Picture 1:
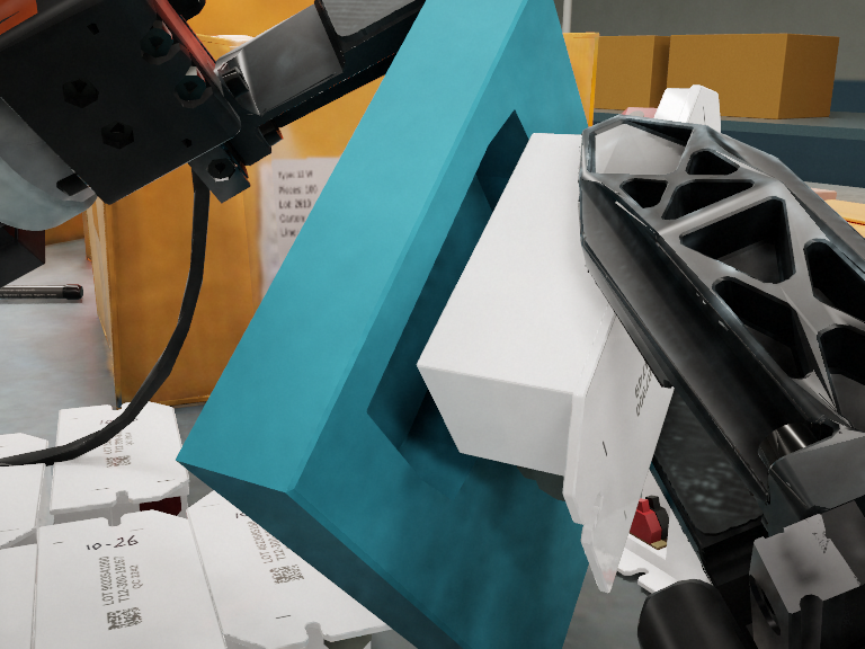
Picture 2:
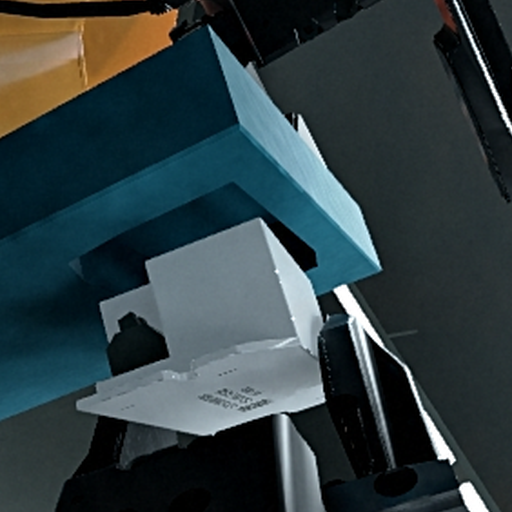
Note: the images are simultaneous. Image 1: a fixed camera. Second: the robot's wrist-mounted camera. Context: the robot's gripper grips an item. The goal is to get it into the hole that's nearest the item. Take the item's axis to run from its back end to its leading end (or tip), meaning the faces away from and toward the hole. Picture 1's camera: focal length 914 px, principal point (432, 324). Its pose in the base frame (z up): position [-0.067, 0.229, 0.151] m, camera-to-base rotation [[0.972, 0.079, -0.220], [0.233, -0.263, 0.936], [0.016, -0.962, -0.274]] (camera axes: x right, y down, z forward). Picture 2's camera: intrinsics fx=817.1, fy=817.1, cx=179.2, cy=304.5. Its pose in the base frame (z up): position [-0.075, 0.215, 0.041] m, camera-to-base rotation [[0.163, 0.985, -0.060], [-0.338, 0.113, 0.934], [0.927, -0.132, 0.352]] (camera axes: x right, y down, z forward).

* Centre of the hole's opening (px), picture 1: (484, 305)
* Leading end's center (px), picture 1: (518, 290)
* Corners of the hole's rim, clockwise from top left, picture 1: (515, 86), (566, 232), (454, 519), (365, 411)
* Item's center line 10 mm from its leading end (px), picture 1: (572, 297)
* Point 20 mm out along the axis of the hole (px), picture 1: (594, 323)
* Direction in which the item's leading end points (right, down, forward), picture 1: [-0.87, -0.13, 0.47]
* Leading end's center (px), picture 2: (211, 290)
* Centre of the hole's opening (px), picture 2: (206, 265)
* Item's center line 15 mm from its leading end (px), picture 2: (230, 352)
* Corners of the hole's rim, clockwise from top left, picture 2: (48, 267), (233, 181), (331, 264), (187, 322)
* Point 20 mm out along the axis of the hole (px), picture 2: (230, 350)
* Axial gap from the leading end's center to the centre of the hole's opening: 3.8 mm
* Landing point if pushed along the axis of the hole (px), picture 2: (206, 275)
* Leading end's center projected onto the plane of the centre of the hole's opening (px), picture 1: (499, 287)
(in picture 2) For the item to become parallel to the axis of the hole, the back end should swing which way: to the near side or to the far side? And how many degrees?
1° to the near side
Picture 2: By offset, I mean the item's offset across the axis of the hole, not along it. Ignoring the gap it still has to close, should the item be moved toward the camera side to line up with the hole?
Yes
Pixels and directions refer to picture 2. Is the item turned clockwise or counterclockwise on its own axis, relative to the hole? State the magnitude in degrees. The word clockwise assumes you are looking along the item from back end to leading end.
6° clockwise
